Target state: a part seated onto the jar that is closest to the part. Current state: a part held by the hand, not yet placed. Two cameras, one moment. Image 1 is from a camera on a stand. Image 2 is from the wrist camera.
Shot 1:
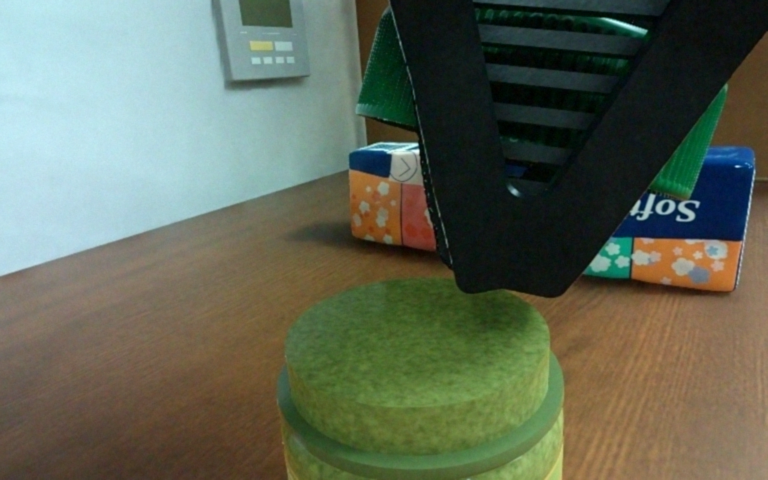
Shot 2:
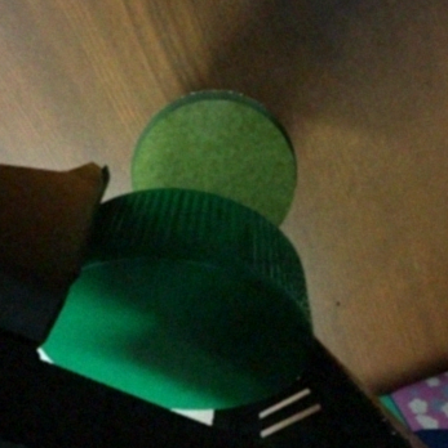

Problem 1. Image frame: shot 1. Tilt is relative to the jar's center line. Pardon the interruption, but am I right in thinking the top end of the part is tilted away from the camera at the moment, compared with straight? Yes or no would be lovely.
Yes

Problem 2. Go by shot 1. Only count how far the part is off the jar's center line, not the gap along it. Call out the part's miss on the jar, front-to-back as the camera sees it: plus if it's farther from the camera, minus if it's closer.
+4.2 mm

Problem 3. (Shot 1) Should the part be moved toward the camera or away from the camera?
toward the camera

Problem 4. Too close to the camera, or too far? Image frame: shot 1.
Too far.

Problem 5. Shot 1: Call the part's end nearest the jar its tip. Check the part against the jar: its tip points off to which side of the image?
Left

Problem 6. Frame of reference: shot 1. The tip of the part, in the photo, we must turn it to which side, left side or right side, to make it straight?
right

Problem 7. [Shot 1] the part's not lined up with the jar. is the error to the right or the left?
to the right

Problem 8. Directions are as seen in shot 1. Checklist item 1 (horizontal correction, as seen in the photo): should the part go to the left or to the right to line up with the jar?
Left
